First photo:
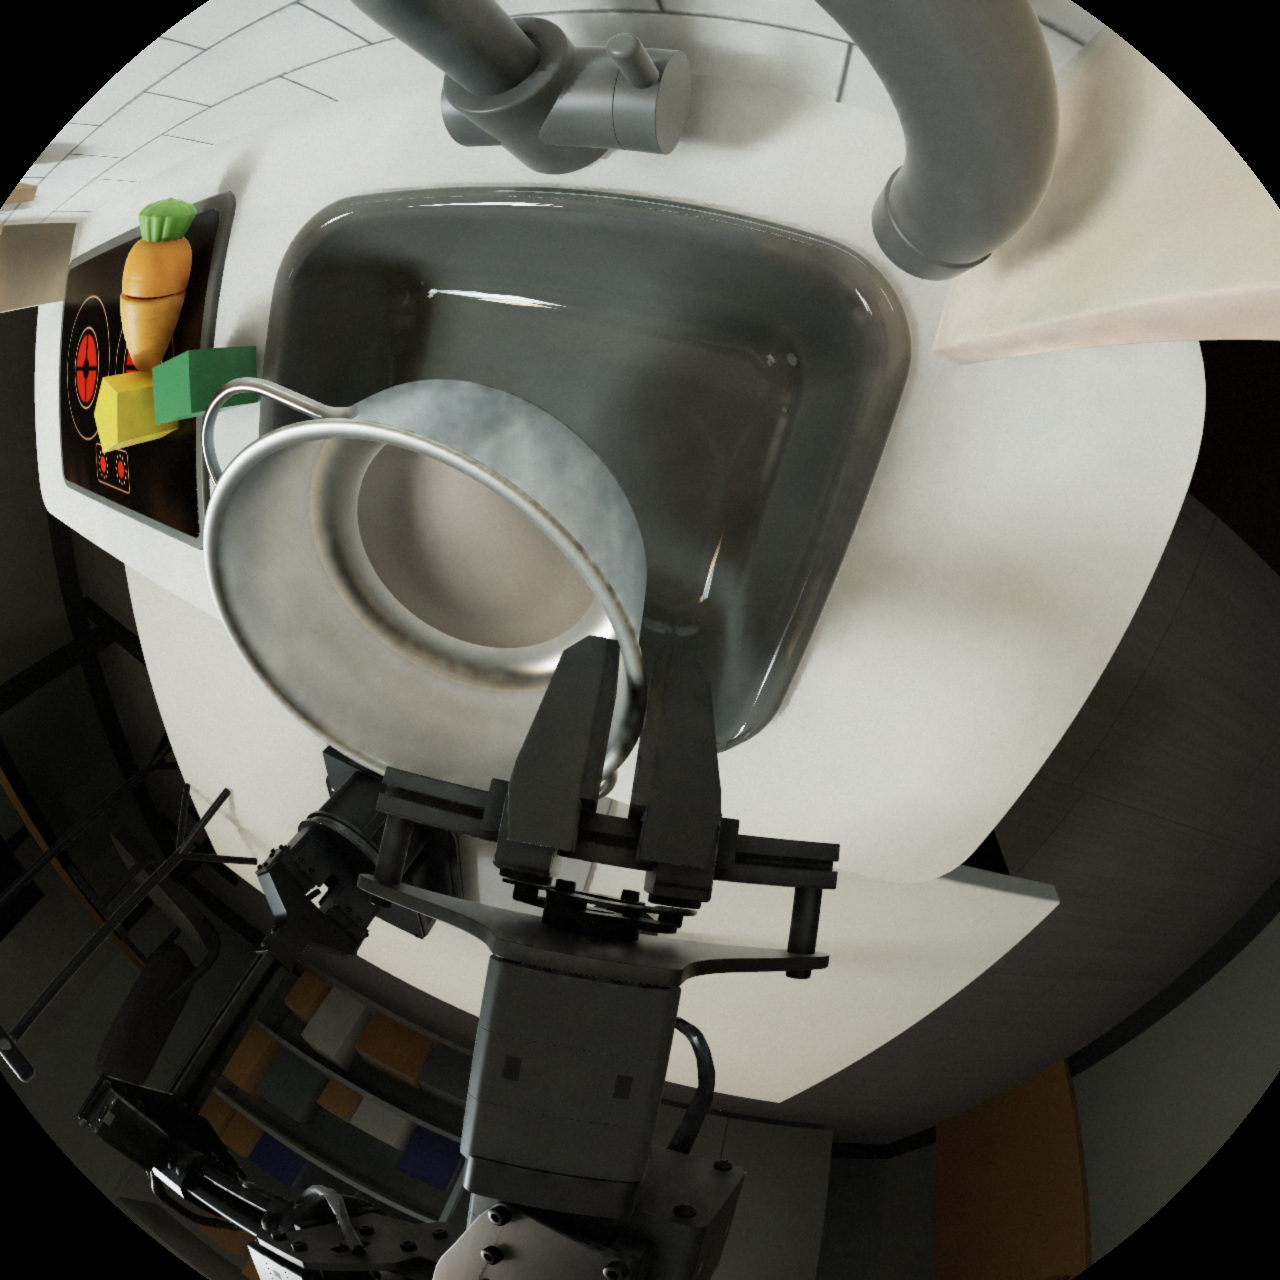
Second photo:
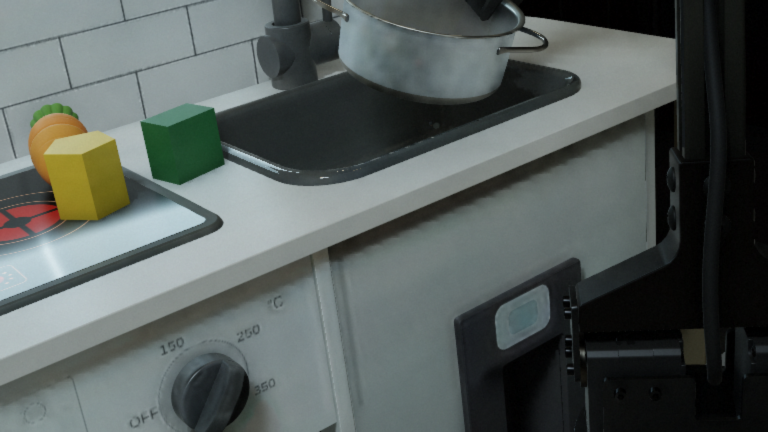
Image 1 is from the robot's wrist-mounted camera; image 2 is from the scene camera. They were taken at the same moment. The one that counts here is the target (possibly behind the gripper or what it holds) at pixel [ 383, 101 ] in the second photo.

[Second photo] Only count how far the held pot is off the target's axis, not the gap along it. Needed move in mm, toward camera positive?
-13 mm
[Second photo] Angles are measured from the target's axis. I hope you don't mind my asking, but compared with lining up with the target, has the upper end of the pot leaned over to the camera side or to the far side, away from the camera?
Camera side
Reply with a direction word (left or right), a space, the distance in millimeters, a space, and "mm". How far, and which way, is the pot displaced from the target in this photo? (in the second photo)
right 26 mm
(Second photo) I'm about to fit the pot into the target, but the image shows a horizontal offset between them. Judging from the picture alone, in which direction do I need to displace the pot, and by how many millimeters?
Left, 26 mm.
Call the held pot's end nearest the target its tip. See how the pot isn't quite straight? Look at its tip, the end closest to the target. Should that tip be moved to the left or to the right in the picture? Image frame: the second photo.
Right
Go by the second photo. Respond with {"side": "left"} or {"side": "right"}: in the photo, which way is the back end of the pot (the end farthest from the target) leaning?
{"side": "right"}
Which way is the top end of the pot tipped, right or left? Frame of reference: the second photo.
It's tipped right.
